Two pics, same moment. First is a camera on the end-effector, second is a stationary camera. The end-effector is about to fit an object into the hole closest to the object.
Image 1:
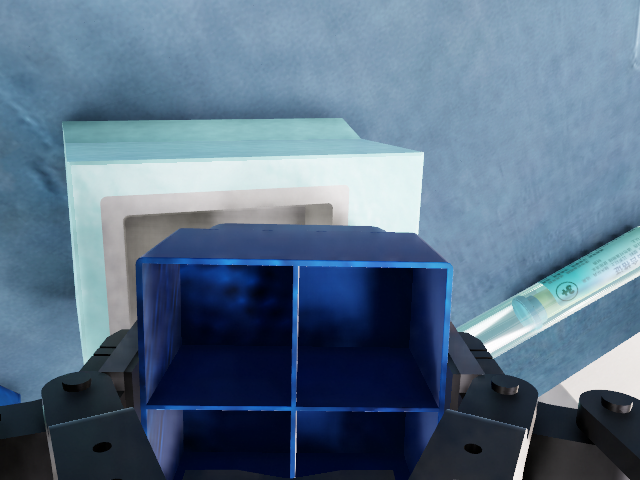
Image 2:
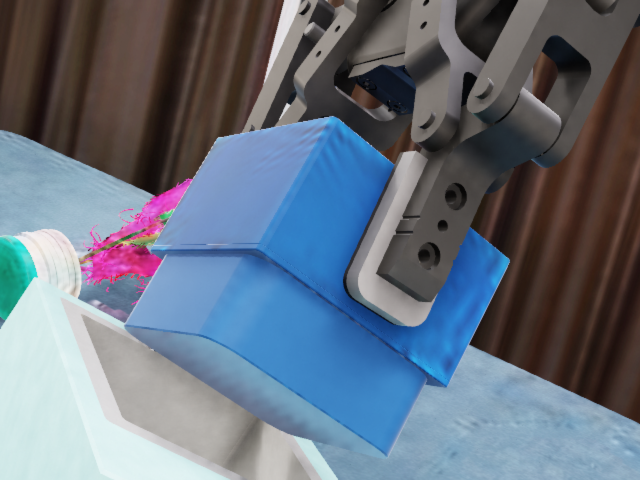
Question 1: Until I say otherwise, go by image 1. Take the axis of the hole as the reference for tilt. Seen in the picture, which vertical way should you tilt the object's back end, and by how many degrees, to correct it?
Down, 6°
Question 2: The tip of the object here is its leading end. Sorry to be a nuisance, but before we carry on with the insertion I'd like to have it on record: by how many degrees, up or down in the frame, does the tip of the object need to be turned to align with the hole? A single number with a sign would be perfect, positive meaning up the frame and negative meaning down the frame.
+6°
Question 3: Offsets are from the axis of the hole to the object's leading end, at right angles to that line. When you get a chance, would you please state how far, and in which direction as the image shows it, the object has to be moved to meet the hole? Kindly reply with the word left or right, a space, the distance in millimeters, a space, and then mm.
left 15.0 mm
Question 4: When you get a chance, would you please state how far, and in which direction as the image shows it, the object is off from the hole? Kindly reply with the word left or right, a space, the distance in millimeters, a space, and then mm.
right 15.0 mm
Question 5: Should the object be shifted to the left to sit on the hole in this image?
Yes
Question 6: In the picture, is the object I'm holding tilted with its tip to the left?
No
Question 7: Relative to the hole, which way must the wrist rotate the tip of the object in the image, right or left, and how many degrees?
Left, 22 degrees
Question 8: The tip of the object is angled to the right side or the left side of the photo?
It is angled to the right side.
